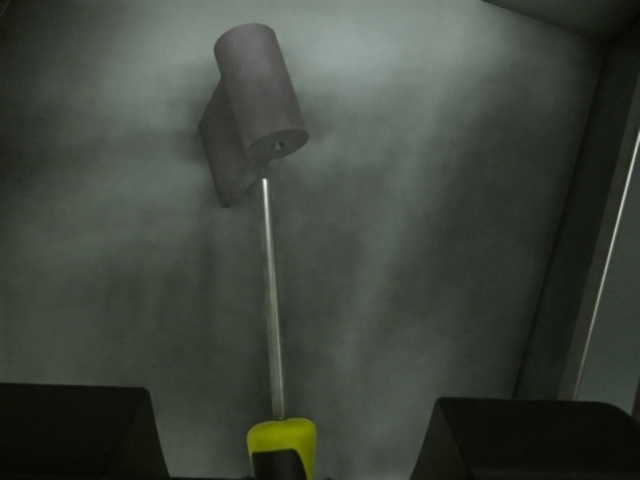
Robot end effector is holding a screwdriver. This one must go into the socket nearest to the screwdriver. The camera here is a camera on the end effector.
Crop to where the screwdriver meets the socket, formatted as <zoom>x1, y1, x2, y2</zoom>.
<zoom>160, 110, 320, 270</zoom>
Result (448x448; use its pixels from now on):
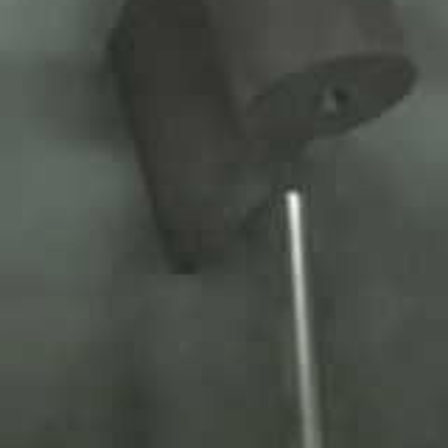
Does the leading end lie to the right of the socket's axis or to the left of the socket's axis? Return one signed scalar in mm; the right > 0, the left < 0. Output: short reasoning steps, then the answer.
Leading end at x=291, y=194, socket at x=329, y=100
Gap along the axis ≈ 7.1 mm
Pushed straight in, it lands at x=275, y=142
Its miss has a component of 64.3 px to the left
Scale that way ≈ 8.28 px/mm
Offset = 64.3 / 8.28 = 7.8 mm
Final answer: -7.8
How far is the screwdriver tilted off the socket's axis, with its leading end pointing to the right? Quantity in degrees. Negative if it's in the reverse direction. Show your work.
Leading end at x=291, y=194
20 mm back along its center line: x=303, y=350
If it were straight, that would be at x=338, y=346
The difference has a component of 34.2 px to the left
At about 8.43 px/mm, that's 34.2 / 8.43 = 4.1 mm
Its back end leans asin(4.1 / 20) = 12° that way, so its leading end points to the right
Final answer: 12
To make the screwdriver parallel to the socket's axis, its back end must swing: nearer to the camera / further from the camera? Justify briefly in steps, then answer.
If it were straight, the screwdriver would be seen about 70° from end-on
It's seen about 67° from end-on
Its back end leans 70 - 67 = 3° nearer to the camera, so its leading end points further from the camera
Final answer: further
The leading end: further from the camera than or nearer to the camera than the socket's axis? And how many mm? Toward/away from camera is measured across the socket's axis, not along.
further, 7.5 mm
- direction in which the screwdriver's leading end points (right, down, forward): [-0.10, -0.96, 0.28]
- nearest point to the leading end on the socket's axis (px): x=346, y=154
